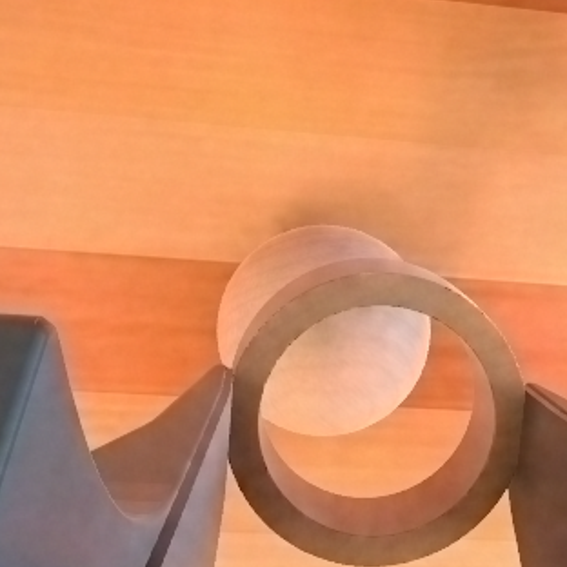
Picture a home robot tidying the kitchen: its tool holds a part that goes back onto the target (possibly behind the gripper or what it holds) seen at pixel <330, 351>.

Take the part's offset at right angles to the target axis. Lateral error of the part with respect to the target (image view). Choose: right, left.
Right
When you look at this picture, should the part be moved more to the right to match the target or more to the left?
left
